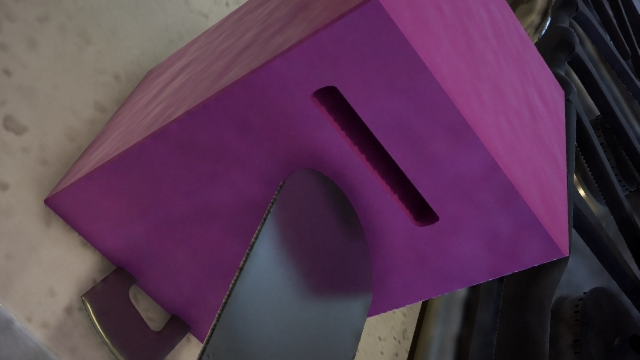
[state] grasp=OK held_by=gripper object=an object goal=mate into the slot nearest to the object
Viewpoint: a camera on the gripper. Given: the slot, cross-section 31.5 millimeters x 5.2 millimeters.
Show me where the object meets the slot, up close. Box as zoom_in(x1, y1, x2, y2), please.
zoom_in(200, 0, 530, 330)
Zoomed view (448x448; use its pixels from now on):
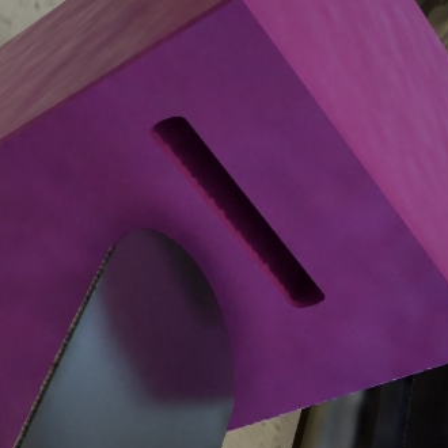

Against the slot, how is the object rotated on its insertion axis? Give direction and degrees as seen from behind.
Clockwise 9°

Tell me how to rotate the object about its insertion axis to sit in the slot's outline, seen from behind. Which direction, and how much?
Counterclockwise, 9 degrees

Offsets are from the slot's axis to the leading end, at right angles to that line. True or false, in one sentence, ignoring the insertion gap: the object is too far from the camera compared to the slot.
True, it is too far from the camera.

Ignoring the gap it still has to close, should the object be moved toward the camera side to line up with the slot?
Yes

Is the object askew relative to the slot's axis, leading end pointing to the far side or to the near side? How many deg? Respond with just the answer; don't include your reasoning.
near side, 1 degree
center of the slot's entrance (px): (240, 218)
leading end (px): (198, 272)
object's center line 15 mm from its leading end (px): (163, 362)
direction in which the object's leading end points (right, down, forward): [0.28, -0.64, 0.72]
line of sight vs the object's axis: 45 degrees

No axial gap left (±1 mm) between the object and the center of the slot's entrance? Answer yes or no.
no
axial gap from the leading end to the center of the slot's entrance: 5 mm
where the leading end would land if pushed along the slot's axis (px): (206, 247)
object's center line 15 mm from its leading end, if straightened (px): (169, 362)
